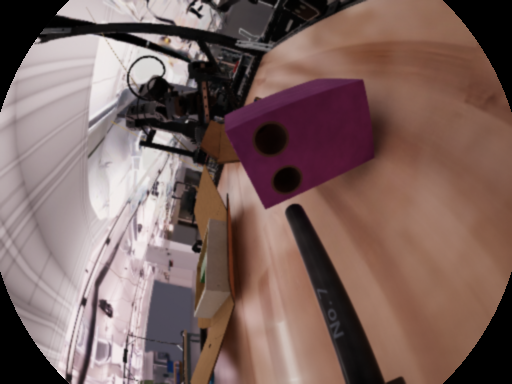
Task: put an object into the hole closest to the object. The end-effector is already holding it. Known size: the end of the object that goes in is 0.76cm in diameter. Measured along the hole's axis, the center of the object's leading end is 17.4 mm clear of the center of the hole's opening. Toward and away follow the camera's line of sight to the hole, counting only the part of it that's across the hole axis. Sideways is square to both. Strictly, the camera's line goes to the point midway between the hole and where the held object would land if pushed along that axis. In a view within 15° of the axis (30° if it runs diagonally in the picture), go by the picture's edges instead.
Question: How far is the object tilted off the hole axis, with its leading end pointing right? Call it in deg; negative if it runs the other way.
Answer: 2

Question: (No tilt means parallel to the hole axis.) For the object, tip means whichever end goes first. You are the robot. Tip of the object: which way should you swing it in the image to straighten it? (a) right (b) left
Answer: b

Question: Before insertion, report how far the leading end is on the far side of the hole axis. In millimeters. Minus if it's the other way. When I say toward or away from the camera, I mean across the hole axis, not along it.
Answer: 1

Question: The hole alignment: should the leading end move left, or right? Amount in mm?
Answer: right, 4 mm

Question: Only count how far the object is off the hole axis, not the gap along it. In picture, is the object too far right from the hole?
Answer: No
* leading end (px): (292, 208)
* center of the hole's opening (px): (287, 180)
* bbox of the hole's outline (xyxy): [273, 167, 300, 192]
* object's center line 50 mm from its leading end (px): (350, 341)
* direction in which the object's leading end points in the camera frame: [-0.13, -0.53, 0.84]
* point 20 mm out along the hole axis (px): (303, 206)
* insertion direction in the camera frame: [-0.16, -0.52, 0.84]
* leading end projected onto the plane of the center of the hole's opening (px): (280, 186)
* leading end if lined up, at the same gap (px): (301, 202)
